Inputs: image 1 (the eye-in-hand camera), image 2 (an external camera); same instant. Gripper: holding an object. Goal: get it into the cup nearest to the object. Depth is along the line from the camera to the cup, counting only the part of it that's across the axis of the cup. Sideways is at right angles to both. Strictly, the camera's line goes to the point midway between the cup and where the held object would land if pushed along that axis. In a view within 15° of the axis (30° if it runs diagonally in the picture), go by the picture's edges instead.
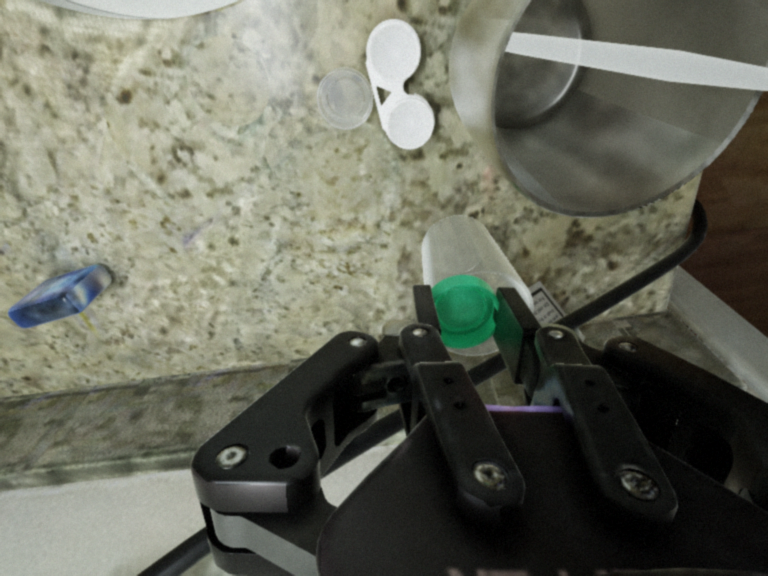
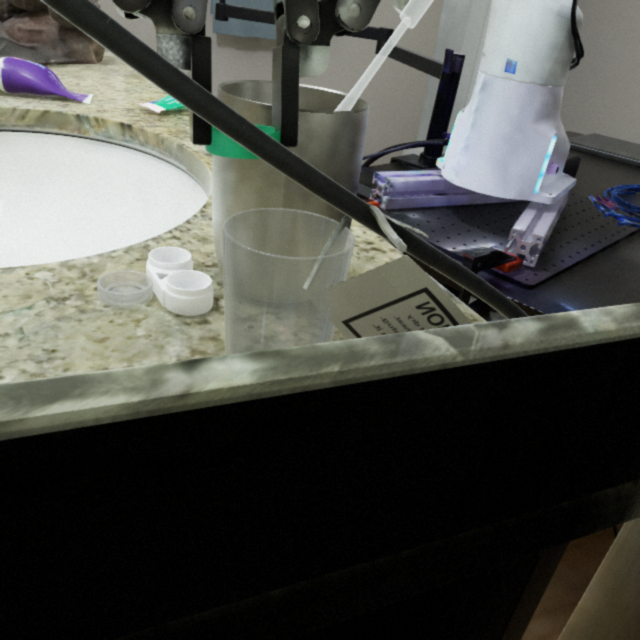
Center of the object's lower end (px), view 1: (459, 306)
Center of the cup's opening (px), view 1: (480, 316)
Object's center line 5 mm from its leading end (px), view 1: (461, 312)
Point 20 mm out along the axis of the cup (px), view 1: (489, 342)
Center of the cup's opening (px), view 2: (289, 230)
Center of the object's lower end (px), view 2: (243, 152)
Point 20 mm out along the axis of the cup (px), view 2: (294, 181)
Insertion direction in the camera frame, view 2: [-0.12, 0.86, 0.49]
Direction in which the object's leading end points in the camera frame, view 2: [-0.06, 0.90, 0.43]
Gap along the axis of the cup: 23.9 mm
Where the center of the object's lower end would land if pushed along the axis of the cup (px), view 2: (240, 209)
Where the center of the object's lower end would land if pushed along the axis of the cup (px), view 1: (451, 276)

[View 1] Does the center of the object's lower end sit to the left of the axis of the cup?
Yes

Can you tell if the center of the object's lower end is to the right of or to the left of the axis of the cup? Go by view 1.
Left

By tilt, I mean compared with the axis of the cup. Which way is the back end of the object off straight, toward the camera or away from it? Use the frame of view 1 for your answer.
Toward the camera, by 5°.

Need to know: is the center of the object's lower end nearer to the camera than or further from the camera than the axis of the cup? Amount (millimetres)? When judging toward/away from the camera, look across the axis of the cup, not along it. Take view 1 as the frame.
Nearer, 27.9 mm

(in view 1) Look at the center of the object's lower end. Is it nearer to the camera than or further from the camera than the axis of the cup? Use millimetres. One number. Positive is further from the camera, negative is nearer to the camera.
-27.9

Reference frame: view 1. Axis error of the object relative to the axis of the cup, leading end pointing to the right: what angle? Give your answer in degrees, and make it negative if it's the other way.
0
